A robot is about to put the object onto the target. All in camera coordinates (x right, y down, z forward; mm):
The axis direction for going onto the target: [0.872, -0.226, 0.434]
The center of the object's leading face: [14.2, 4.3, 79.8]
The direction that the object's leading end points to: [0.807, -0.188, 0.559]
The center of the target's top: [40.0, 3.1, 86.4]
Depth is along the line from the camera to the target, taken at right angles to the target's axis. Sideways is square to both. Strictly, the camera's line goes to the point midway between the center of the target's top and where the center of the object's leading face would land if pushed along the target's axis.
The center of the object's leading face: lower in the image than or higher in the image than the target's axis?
Higher
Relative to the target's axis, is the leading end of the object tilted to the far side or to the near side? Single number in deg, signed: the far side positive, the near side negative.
8.4
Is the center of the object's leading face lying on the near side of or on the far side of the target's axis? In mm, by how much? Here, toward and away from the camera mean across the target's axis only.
4 mm to the far side
